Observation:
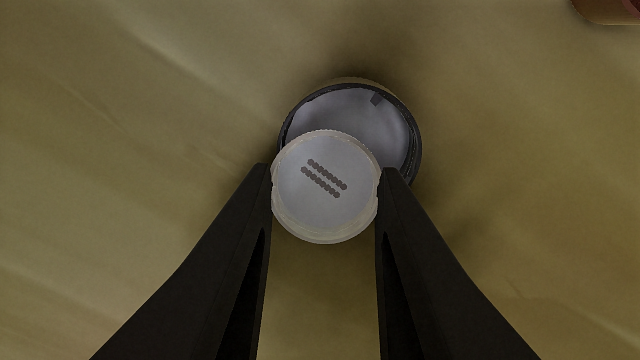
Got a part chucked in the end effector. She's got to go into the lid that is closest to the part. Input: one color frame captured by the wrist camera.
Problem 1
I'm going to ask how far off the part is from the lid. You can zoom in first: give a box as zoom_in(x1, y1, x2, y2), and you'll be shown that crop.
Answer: zoom_in(160, 0, 490, 330)
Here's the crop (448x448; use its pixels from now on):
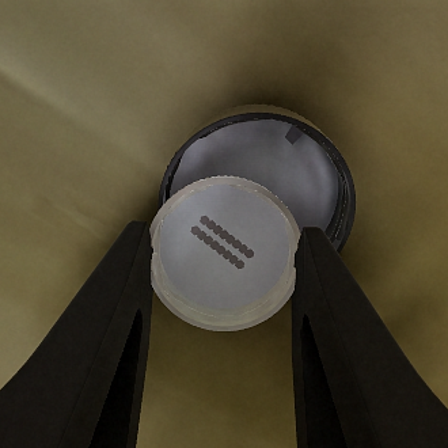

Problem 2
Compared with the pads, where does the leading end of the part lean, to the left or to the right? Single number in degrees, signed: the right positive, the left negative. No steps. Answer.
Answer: 0

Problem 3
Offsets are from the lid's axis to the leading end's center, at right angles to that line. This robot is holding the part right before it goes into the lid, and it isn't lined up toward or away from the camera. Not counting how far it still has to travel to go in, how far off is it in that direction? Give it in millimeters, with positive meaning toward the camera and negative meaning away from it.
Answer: -5.4 mm

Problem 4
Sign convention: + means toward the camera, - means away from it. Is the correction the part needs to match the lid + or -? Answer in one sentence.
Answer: The correction is +.

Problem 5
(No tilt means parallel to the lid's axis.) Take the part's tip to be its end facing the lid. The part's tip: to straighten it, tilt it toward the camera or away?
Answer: Toward, by 14°.

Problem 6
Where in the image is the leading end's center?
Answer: [224, 245]

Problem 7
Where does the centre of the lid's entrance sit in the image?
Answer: [255, 214]

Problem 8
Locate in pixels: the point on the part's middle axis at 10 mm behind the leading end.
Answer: [223, 256]

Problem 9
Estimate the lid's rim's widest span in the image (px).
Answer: 189 px

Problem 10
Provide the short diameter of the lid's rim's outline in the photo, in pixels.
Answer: 174 px

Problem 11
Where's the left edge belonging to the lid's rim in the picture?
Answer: [162, 215]

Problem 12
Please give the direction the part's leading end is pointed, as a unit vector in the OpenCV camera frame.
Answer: [0.02, -0.20, 0.98]

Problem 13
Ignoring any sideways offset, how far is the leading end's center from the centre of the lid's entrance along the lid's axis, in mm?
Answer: 4.5 mm

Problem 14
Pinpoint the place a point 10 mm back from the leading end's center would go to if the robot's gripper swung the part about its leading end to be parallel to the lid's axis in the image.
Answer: [222, 268]

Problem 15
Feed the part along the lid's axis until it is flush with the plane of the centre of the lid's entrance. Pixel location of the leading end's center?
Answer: [224, 236]

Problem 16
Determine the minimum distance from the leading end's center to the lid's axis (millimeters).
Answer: 8.8 mm
